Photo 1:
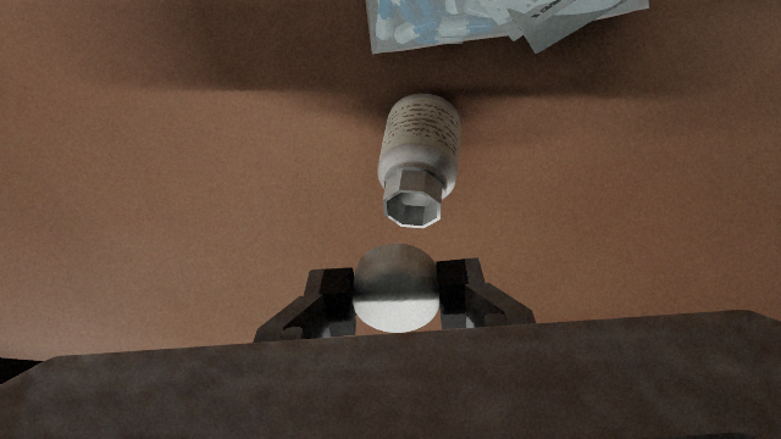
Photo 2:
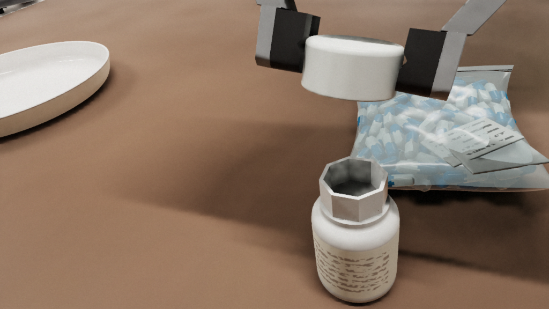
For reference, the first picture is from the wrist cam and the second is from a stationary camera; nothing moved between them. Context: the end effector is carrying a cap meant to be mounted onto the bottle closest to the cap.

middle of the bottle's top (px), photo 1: (411, 209)
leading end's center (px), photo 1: (396, 275)
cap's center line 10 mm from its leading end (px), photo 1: (396, 294)
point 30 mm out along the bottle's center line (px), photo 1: (402, 273)
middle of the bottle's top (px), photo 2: (353, 176)
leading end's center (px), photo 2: (348, 88)
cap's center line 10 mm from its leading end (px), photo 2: (352, 56)
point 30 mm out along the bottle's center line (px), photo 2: (351, 102)
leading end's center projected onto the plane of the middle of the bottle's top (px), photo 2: (350, 170)
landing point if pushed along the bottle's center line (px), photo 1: (407, 204)
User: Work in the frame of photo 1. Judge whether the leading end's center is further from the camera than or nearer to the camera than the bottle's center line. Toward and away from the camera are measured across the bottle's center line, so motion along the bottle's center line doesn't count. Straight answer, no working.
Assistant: nearer
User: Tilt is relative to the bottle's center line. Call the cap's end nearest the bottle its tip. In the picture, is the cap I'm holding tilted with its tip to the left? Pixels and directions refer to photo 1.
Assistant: Yes
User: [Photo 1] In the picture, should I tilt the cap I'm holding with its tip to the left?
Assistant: No
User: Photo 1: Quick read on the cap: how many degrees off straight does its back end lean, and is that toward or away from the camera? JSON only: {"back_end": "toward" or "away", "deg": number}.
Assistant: {"back_end": "toward", "deg": 16}
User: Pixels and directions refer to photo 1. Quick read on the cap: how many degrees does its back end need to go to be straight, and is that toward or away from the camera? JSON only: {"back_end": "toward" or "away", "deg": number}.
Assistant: {"back_end": "away", "deg": 16}
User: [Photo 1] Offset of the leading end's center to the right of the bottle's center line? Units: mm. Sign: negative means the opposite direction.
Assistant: -2.0
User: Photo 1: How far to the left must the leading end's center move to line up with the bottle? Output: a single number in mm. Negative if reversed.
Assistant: -2.0
